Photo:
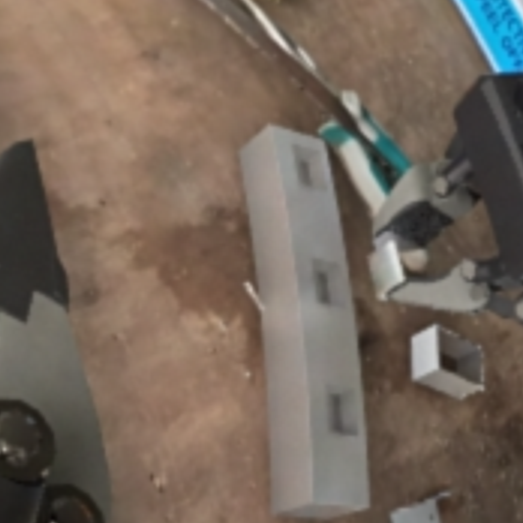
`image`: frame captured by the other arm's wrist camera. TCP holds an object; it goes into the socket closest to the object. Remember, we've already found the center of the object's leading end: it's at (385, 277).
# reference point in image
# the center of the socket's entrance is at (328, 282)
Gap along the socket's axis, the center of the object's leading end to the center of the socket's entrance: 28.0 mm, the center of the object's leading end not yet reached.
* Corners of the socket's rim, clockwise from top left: (310, 256), (340, 263), (346, 308), (317, 302)
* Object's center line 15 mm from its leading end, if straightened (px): (405, 265)
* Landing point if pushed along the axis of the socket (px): (348, 298)
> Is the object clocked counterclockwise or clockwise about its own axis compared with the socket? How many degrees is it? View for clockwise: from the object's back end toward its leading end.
Unclear from this view: probably between 2° counterclockwise and 29° counterclockwise. I'd look again from closer, or from another side.
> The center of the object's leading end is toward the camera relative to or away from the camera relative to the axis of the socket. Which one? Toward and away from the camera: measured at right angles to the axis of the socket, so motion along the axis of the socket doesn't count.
Away
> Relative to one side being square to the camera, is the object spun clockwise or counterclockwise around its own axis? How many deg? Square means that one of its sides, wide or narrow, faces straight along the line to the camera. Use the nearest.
Unclear from this view: probably between 40° clockwise and 12° clockwise. I'd look again from closer, or from another side.
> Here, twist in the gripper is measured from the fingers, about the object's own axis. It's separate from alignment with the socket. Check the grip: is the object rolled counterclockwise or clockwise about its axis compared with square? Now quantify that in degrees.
Hard to tell from this view: somewhere between 19° clockwise and 9° counterclockwise. I'd look again from closer, or from another side.
